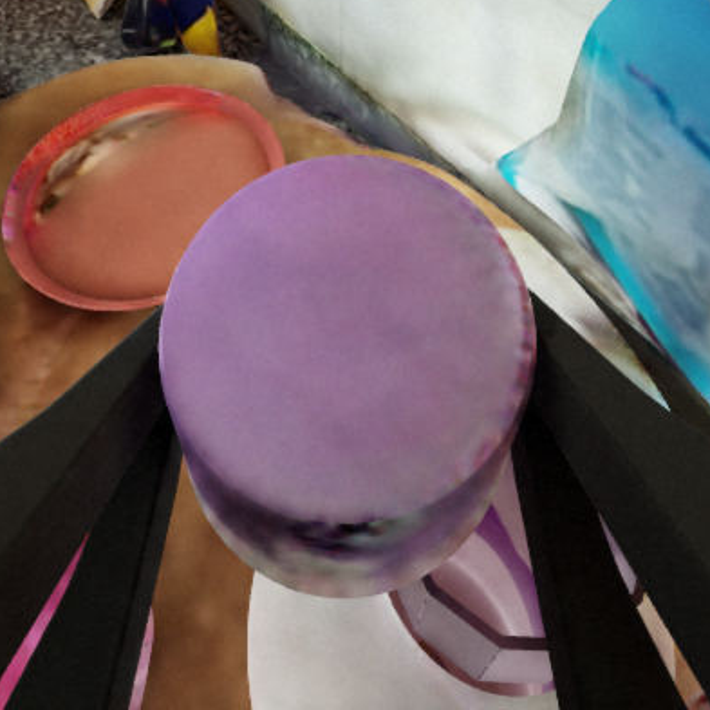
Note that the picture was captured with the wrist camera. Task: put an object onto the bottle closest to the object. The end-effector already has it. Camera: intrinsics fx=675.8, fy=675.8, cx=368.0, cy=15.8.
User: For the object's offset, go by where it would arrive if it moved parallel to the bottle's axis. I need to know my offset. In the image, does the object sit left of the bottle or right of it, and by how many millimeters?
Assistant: Left of it, 28.2 mm
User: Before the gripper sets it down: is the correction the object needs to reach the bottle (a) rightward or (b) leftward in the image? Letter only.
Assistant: a
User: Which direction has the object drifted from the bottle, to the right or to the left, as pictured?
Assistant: It has drifted to the left.
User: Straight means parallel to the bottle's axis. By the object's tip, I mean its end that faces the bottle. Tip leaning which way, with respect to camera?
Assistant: Away from the camera.
